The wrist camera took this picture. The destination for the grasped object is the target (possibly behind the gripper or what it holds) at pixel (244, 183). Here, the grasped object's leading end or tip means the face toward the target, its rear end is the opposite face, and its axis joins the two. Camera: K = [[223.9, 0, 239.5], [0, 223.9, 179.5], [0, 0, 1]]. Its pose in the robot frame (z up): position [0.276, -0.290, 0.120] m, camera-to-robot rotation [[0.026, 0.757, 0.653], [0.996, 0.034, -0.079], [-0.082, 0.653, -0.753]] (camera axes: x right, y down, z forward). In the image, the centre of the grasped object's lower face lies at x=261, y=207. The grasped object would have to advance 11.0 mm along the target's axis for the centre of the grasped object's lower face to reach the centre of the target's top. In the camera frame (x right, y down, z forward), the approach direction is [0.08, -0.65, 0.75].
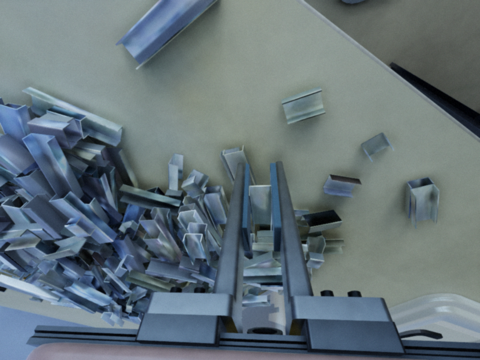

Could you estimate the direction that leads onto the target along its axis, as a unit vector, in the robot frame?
[0.00, 0.00, -1.00]
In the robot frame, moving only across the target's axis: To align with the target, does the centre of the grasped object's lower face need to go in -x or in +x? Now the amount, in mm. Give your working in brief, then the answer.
Move right ≈ -11.4 mm, along [0.03, 1.00, 0.00]
Move away from the camera ≈ -8.7 mm, along [1.00, -0.03, 0.00]
x: -11.4 × 0.03 + -8.7 × 1.0 = -9.0 mm
=> 9.0 mm -x
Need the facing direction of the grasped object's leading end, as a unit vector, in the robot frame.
[-0.26, -0.04, -0.96]
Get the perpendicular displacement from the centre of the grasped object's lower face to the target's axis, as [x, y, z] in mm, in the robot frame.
[-9.0, -11.2, 0.0]
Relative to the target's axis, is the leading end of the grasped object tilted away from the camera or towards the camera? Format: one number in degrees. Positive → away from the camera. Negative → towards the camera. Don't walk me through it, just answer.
-15
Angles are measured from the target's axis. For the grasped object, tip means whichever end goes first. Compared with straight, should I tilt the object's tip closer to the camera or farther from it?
Farther from the camera.
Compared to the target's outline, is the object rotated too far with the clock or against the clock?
with
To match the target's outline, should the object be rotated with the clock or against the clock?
against
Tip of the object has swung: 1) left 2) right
1
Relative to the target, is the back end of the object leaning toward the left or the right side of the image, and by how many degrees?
Toward the right side, 3 degrees
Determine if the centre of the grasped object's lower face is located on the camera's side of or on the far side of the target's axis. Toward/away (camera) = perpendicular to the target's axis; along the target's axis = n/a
far side
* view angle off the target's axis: 42 degrees
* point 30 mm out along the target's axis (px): x=240, y=220
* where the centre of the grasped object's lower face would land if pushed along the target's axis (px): x=261, y=194
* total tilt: 15 degrees
